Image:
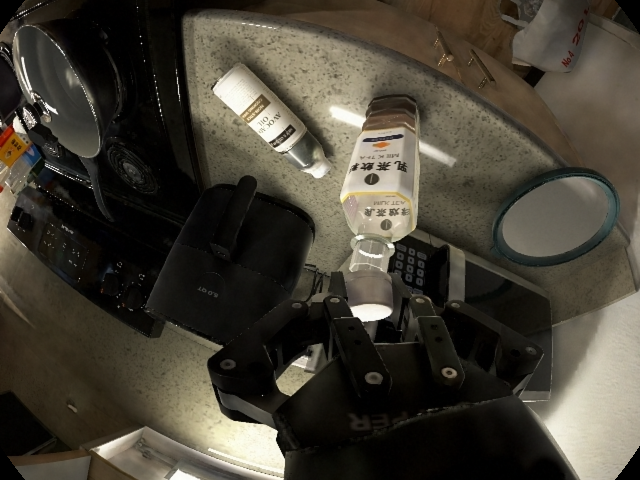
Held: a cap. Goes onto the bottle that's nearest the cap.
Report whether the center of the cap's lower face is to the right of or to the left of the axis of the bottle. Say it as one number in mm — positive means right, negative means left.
0.7
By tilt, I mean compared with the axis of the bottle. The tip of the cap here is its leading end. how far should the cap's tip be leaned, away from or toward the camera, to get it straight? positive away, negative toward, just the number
-3°
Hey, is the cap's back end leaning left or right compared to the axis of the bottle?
Right
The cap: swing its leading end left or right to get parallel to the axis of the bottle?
Right
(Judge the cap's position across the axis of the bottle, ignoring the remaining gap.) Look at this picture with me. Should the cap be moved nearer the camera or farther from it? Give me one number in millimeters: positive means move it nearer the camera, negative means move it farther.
-13.2 mm
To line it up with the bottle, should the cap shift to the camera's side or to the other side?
the other side
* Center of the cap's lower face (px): (366, 280)
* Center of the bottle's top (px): (367, 272)
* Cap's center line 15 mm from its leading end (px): (367, 303)
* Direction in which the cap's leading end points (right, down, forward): [0.04, -0.82, 0.57]
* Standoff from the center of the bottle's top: 12.6 mm
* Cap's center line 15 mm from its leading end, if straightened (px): (361, 302)
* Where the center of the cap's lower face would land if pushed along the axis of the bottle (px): (370, 263)
